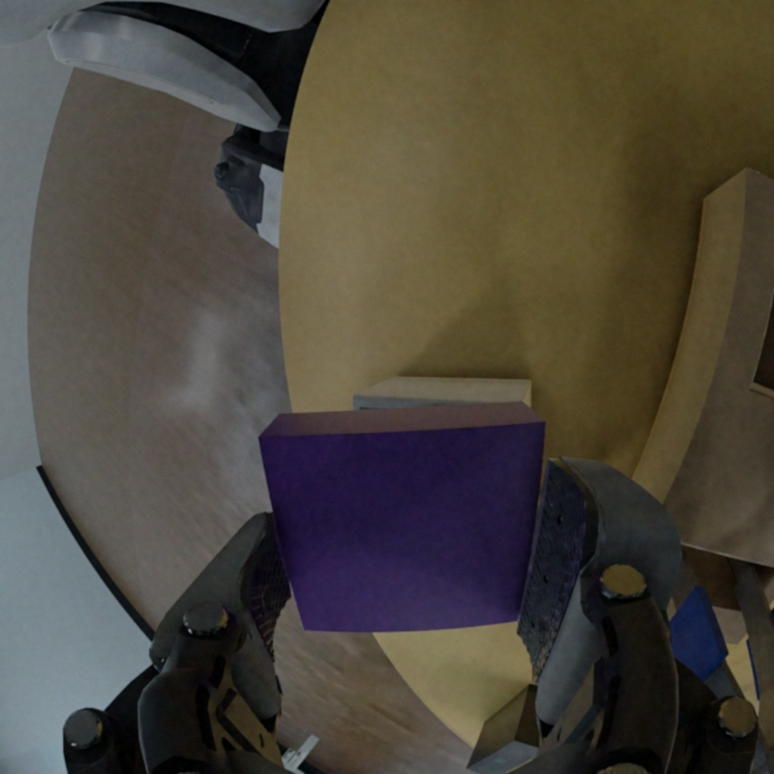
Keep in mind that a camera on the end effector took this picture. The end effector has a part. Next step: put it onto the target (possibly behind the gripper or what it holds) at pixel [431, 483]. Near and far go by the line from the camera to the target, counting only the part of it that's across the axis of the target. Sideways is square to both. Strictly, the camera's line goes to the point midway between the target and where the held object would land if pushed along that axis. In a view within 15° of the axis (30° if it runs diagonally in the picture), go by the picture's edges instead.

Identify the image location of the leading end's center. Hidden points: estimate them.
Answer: (406, 514)
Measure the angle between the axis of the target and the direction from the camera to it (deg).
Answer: 33 degrees
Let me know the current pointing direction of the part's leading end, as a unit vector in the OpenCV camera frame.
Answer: [0.03, -0.24, 0.97]
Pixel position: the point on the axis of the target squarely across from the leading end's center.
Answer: (407, 514)
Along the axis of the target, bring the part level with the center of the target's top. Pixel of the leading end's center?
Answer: (430, 483)
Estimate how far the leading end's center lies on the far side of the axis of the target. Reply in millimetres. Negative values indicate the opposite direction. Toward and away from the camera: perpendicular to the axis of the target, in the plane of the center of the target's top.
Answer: 0.5
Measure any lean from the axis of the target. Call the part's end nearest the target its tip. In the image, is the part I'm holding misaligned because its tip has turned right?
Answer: No
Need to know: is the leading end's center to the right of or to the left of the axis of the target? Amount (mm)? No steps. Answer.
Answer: Left, 0.2 mm
